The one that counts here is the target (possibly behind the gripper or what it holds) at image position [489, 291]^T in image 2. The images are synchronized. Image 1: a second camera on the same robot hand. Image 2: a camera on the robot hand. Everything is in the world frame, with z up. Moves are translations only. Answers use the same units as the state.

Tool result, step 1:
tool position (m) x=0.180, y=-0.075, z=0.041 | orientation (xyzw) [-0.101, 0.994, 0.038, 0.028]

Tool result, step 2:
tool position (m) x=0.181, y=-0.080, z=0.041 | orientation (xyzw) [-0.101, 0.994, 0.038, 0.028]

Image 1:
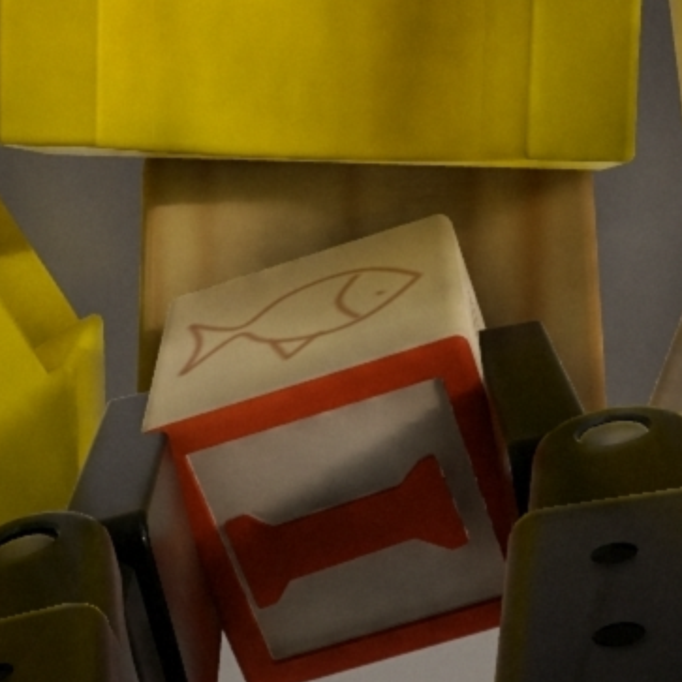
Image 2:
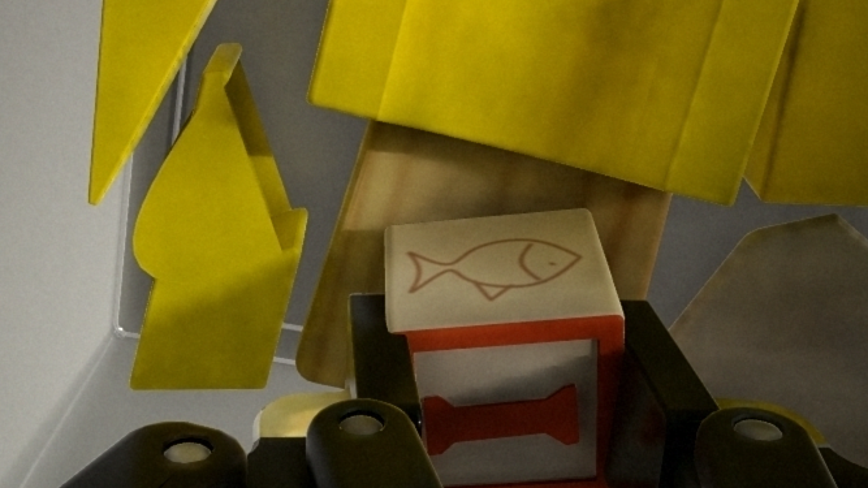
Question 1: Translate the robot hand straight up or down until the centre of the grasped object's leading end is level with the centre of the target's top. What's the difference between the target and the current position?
x=0.000, y=0.000, z=-0.014

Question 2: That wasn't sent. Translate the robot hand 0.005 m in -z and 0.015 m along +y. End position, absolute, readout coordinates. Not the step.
x=0.181, y=-0.065, z=0.036

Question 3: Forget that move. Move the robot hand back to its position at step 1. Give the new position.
x=0.180, y=-0.075, z=0.041
